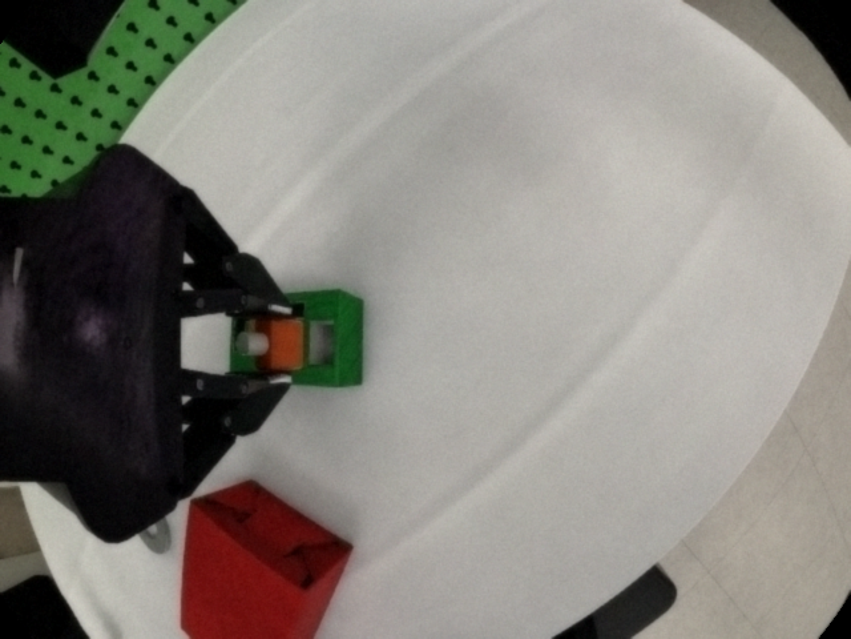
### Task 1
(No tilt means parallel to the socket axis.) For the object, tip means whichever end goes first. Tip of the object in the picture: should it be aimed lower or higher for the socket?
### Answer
lower

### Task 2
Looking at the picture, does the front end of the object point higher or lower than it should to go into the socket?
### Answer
higher

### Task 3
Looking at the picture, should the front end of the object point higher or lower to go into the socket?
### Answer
lower

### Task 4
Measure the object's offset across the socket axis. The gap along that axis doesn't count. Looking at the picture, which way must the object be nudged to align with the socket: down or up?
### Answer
Up

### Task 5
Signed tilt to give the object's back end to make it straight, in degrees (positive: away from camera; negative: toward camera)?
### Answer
-6°

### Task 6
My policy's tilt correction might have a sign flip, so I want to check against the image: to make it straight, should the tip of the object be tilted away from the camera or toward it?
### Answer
The tip should be tilted away from the camera.
